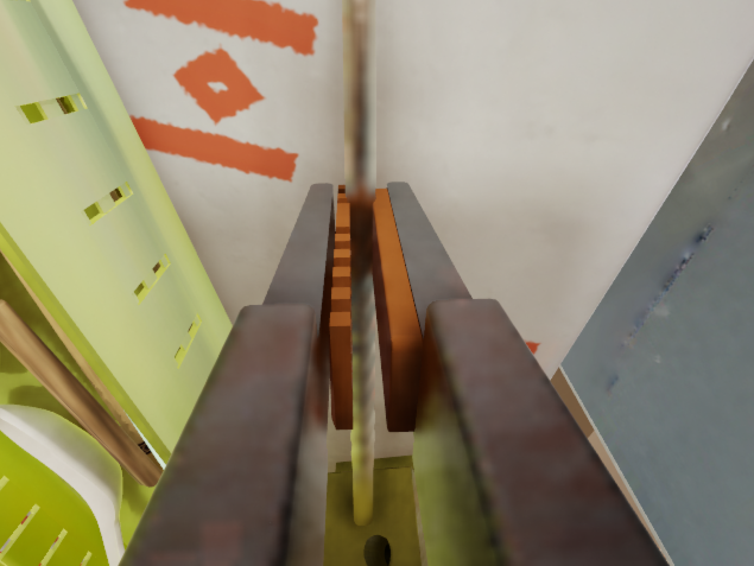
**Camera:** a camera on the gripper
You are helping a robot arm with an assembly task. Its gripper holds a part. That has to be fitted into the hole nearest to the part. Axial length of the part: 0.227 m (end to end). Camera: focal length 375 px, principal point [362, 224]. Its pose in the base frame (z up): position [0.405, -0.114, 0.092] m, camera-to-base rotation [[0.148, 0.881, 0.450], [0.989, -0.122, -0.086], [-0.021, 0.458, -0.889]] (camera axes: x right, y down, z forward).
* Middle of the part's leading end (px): [363, 516]
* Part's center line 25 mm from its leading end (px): [363, 458]
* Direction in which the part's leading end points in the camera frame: [0.00, 0.91, 0.42]
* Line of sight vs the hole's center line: 10°
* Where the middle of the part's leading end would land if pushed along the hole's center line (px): [365, 517]
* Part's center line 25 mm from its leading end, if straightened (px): [342, 506]
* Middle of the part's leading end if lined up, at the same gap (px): [375, 552]
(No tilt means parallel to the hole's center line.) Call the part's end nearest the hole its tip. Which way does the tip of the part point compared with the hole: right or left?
Left
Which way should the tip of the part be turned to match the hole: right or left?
Right
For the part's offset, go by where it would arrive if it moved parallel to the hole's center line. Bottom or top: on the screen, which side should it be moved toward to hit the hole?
bottom
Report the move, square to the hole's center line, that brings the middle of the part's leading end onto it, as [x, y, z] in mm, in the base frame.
[2.5, 3.0, 7.2]
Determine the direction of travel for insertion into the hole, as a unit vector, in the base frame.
[0.94, 0.05, -0.35]
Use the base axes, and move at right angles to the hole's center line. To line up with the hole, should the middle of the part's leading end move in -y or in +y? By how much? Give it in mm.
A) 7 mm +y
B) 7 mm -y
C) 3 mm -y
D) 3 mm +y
D
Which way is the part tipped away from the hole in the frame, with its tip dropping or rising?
dropping
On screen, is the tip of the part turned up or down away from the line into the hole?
down
